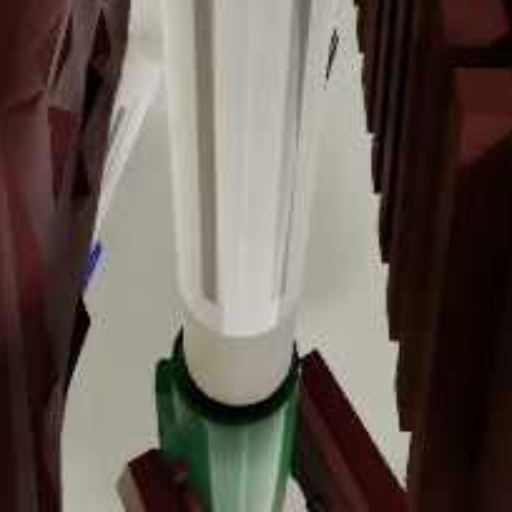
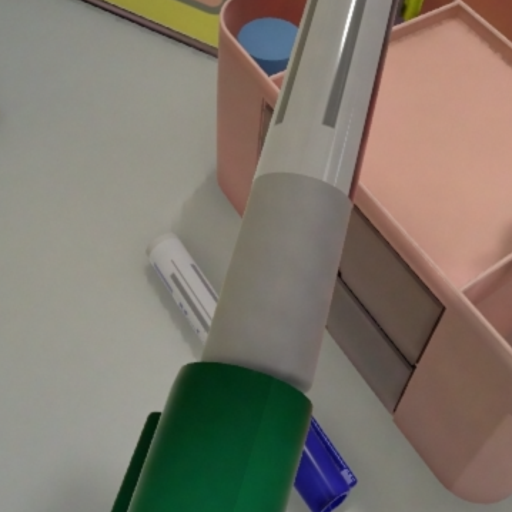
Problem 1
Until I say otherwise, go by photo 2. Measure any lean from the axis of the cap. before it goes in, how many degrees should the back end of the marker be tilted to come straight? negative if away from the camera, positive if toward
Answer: -7°

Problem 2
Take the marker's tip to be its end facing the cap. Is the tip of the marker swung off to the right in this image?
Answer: Yes.

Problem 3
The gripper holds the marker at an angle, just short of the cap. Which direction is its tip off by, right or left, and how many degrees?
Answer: Right, 3 degrees

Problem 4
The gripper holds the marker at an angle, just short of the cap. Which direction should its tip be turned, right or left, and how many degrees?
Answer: Left, 3 degrees

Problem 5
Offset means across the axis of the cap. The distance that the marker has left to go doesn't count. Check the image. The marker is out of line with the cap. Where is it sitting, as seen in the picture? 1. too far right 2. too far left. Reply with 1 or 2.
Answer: 1
